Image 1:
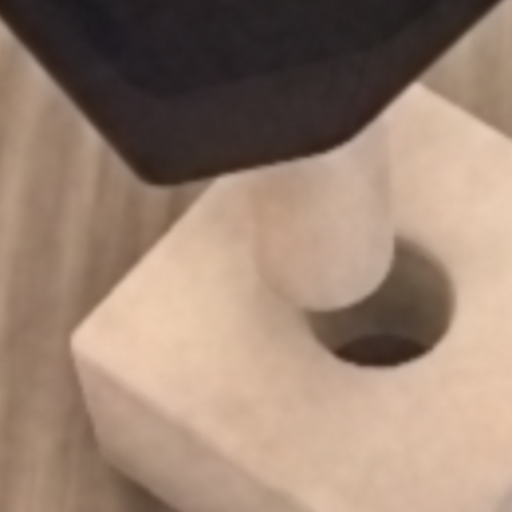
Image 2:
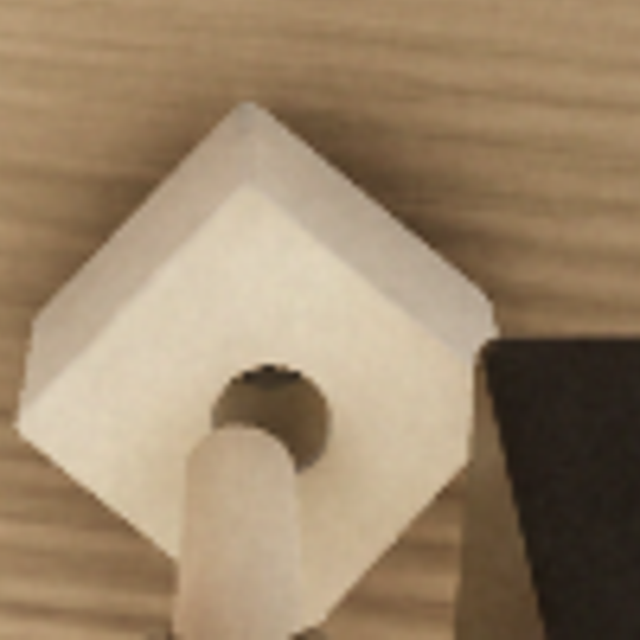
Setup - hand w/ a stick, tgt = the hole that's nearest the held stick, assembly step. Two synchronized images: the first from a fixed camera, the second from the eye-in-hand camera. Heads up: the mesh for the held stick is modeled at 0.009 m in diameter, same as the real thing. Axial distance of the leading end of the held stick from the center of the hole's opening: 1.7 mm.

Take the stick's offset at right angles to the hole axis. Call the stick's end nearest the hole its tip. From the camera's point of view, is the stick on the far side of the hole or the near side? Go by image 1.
The far side
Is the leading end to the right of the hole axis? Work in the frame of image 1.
No
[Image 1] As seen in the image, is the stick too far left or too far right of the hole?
Too far left
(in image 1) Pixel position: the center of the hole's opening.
(378, 298)
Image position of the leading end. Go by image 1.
(322, 252)
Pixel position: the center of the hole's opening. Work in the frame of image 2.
(272, 424)
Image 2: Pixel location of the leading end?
(239, 475)
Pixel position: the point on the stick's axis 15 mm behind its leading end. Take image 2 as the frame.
(238, 598)
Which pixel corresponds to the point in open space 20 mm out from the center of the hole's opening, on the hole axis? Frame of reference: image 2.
(277, 588)
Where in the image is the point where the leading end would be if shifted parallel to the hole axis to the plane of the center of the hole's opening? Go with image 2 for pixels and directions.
(239, 462)
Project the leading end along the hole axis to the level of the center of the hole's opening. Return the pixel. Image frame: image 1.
(324, 266)
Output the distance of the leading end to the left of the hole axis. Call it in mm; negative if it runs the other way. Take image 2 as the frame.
2.7
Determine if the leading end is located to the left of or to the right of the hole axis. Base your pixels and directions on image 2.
Left
